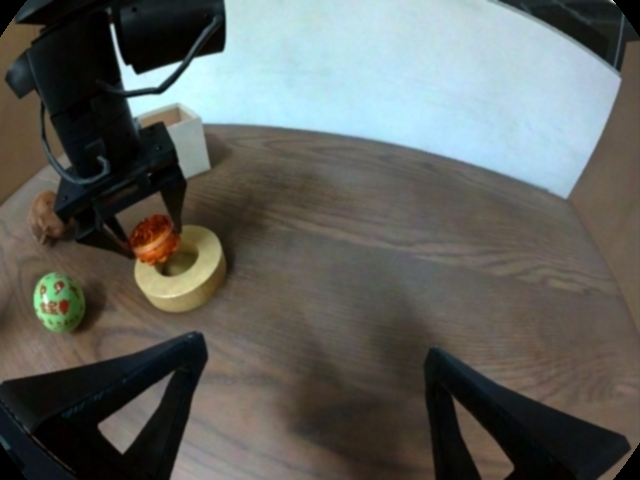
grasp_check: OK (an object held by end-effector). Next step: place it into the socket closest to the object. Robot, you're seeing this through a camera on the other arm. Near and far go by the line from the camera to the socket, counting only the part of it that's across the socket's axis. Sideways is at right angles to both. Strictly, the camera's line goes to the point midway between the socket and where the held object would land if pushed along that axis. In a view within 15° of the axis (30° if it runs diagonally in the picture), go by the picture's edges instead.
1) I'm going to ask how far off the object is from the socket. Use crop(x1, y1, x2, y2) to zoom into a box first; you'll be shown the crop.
crop(110, 190, 220, 300)
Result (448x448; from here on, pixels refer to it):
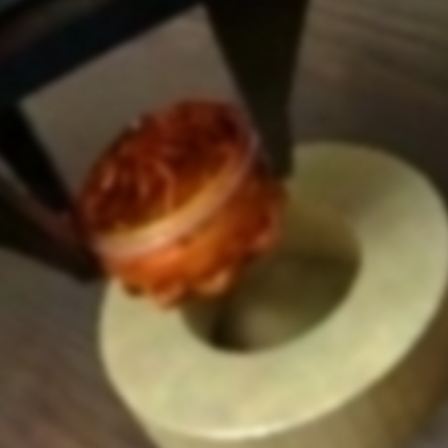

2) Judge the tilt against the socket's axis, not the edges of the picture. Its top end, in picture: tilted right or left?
left
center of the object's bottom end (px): [204, 235]
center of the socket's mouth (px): [268, 272]
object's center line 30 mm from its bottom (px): [149, 144]
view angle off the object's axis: 56°
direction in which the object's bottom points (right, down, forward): [0.06, 0.71, 0.70]
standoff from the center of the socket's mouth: 20.2 mm
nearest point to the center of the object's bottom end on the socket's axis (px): [242, 217]
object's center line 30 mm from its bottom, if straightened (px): [160, 143]
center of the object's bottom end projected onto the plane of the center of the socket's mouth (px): [231, 289]
